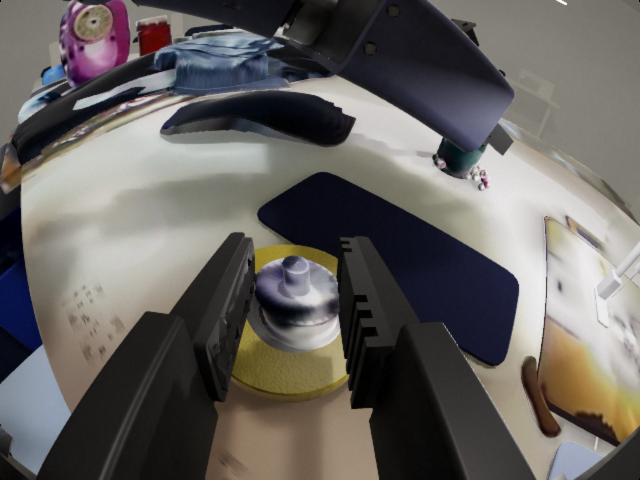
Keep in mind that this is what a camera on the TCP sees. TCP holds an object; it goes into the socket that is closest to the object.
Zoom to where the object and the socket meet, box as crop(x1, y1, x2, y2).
crop(180, 200, 460, 480)
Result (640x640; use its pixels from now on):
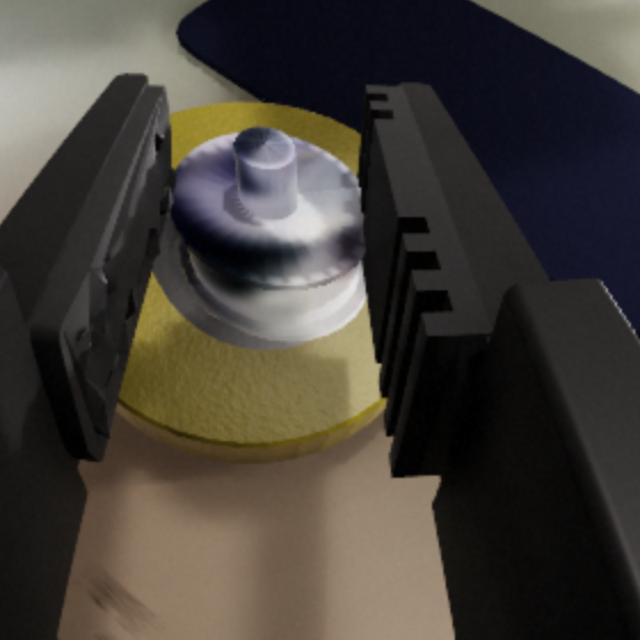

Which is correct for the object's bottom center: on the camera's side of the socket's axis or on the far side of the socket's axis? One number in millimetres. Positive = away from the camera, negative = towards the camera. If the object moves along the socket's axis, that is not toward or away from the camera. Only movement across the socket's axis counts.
-14.7

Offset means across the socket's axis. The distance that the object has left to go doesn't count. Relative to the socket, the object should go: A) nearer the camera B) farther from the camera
B

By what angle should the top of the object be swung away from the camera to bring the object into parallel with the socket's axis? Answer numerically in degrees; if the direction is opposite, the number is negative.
-11

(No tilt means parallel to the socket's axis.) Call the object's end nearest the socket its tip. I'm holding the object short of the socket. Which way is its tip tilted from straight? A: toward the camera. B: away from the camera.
A

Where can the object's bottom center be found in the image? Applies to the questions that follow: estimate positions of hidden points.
[273, 257]

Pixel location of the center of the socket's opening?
[248, 247]

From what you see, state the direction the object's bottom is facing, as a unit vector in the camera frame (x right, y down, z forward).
[-0.04, 0.82, 0.57]

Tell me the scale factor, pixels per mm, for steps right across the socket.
6.2

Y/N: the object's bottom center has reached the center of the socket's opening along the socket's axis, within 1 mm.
no

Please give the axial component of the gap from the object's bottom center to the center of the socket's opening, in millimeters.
23.3

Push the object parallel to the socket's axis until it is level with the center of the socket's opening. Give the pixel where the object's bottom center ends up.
[267, 332]
